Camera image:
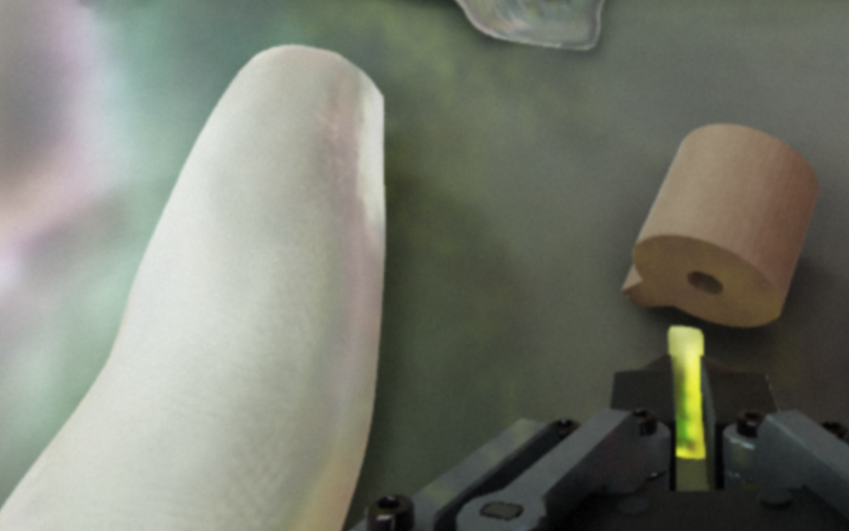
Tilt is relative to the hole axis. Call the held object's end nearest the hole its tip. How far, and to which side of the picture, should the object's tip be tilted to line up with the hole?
23° to the right

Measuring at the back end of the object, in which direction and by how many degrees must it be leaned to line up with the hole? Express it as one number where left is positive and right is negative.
+23°

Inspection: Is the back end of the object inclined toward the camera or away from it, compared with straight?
The back end is inclined 11° away from the camera.

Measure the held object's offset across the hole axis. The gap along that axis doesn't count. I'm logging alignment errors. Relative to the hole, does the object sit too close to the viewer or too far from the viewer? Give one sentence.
It sits too close to the viewer.

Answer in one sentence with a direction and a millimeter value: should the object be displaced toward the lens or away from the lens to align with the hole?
It should be displaced 6 mm away from the lens.

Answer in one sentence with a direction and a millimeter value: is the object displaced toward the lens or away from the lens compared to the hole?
It is displaced 6 mm toward the lens.
